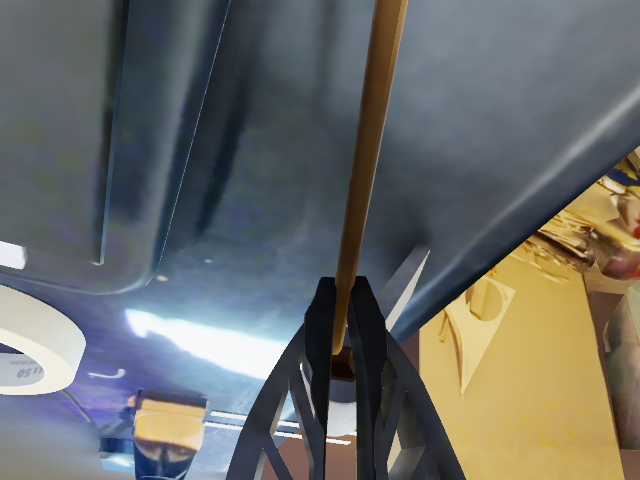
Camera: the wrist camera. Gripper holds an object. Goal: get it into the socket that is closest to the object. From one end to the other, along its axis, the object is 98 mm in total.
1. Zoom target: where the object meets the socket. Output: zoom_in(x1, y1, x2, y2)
zoom_in(270, 280, 390, 400)
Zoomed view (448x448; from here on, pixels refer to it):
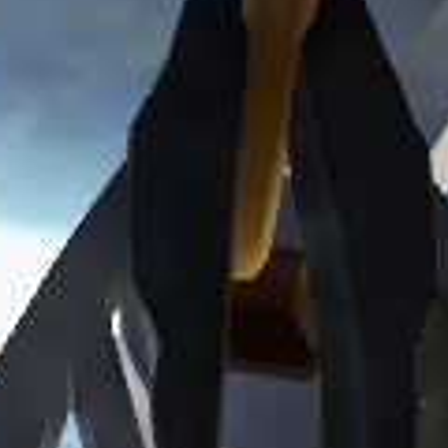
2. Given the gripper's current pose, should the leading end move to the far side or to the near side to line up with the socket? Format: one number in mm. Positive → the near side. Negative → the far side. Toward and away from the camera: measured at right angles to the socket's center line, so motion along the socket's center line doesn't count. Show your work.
Leading end at [238, 254], socket at [270, 309]
Gap along the axis ≈ 8.0 mm
Pushed straight in, it lands at [230, 295]
Its miss has a component of 4.6 px to the far side
Scale that way ≈ 11.5 px/mm
Offset = 4.6 / 11.5 = 0.4 mm
So: +0.4
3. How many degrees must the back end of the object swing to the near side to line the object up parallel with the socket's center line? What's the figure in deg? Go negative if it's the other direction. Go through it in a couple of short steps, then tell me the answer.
Leading end at [238, 254]
20 mm back along its center line: [263, 105]
If it were straight, that would be at [260, 134]
The difference has a component of 30.5 px to the far side
At about 12.62 px/mm, that's 30.5 / 12.62 = 2.4 mm
Its back end leans asin(2.4 / 20) = 7° that way, so its leading end points to the near side
So: +7
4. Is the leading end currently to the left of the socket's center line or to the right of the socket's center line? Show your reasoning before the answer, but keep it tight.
Leading end at [238, 254], socket at [270, 309]
Gap along the axis ≈ 8.0 mm
Pushed straight in, it lands at [230, 295]
Its miss has a component of 41.5 px left
Scale that way ≈ 12.2 px/mm
Offset = 41.5 / 12.2 = 3.4 mm
So: left
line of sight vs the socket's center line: 23°
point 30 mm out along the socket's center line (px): [310, 136]
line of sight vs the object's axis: 32°
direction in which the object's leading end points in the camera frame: [-0.07, 0.69, 0.72]
